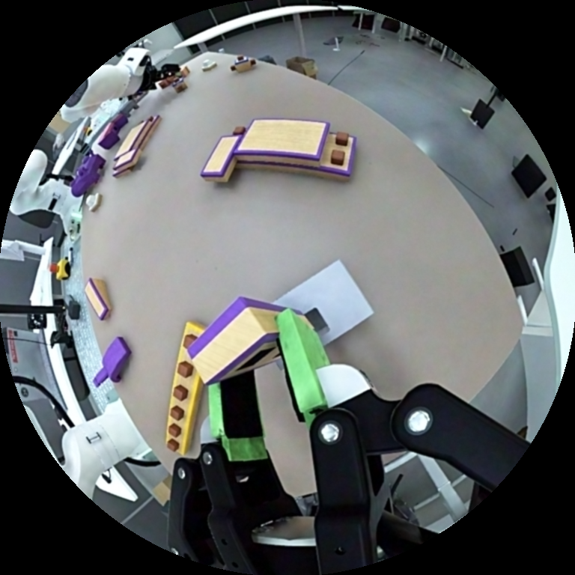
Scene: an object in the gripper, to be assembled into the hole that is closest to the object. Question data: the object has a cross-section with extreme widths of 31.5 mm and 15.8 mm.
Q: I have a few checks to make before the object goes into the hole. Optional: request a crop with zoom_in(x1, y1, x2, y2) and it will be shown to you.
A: zoom_in(150, 240, 350, 440)
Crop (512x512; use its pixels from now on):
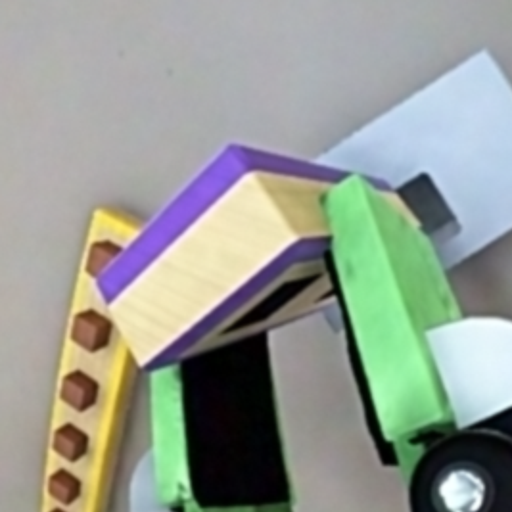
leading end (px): (354, 245)
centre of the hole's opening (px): (388, 235)
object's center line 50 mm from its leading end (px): (236, 261)
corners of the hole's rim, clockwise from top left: (314, 238), (425, 169), (464, 230), (351, 298)
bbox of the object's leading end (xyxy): [288, 176, 426, 309]
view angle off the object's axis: 20 degrees
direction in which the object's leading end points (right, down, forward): [0.34, 0.17, 0.92]
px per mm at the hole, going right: 3.9
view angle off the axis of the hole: 9 degrees
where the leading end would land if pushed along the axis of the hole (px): (362, 238)
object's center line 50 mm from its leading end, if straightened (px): (298, 296)
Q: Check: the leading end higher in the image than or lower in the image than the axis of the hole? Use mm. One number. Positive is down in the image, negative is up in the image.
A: +0.8
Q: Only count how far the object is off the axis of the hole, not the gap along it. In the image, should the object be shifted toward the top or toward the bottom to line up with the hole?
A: Toward the top
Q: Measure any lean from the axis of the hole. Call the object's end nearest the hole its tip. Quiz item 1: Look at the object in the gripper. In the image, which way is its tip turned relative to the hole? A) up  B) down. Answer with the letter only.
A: B
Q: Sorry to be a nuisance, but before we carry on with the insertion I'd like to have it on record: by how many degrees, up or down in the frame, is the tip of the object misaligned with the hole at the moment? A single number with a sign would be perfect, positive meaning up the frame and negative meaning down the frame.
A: -5°
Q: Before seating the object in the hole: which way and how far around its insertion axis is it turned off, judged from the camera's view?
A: counterclockwise 8°
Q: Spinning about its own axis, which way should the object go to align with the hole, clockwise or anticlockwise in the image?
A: It should go clockwise.
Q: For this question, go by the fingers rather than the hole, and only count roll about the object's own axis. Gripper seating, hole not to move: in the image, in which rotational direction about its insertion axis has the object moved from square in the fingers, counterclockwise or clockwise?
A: Counterclockwise
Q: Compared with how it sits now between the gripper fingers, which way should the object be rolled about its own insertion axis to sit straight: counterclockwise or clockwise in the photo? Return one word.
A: clockwise
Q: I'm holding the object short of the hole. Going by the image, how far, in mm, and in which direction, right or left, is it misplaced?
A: 6.8 mm, left
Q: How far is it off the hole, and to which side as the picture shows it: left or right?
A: 6.8 mm to the left
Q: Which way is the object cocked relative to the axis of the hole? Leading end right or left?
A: right
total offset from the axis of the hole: 6.9 mm
